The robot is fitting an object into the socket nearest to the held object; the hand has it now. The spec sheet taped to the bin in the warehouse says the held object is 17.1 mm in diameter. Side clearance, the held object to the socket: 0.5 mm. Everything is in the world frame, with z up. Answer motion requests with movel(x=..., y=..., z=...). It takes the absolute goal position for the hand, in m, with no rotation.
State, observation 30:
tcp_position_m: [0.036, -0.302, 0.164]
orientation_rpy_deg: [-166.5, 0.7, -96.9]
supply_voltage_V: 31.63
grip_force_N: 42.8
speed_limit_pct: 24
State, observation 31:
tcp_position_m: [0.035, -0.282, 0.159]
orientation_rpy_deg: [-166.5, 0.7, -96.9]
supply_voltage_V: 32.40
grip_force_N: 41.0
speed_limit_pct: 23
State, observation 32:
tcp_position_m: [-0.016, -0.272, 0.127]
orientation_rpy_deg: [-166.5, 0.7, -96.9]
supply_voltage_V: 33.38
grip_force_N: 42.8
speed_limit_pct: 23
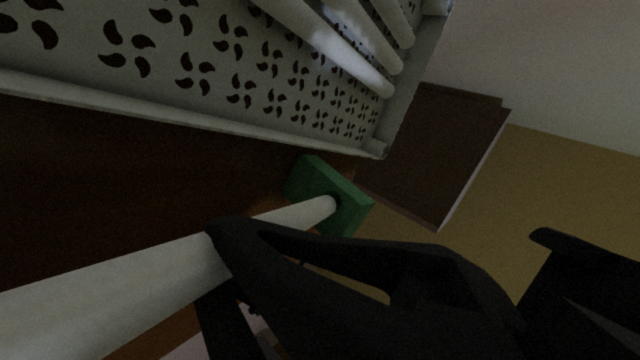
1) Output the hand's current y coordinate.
-0.272
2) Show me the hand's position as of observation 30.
[0.036, -0.302, 0.164]
